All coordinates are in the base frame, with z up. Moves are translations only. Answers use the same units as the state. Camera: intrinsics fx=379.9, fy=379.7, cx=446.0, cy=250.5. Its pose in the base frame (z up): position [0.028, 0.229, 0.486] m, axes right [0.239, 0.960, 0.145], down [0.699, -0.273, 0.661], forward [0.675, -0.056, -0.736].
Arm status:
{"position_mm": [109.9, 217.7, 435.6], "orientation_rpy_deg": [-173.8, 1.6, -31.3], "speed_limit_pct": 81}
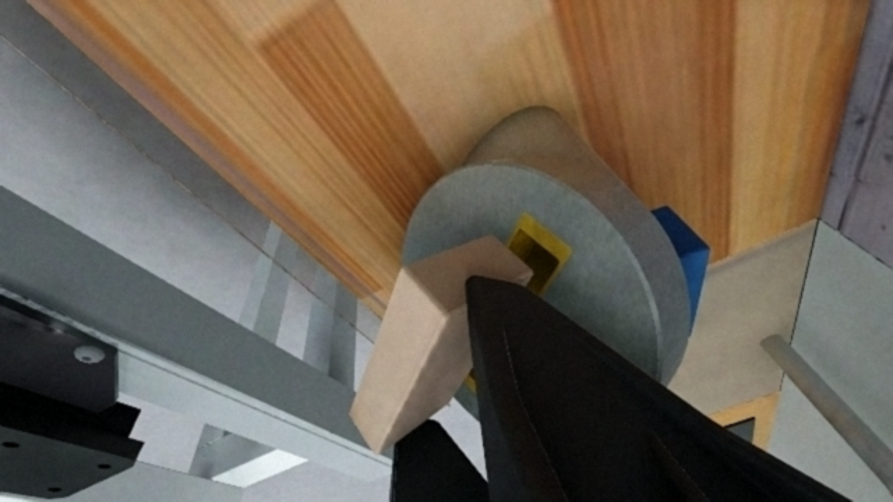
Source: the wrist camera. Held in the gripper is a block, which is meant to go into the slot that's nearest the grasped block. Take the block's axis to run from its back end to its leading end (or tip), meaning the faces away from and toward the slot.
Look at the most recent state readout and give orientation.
[-173.8, 1.6, -31.3]
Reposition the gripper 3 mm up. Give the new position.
[109.9, 217.7, 438.6]
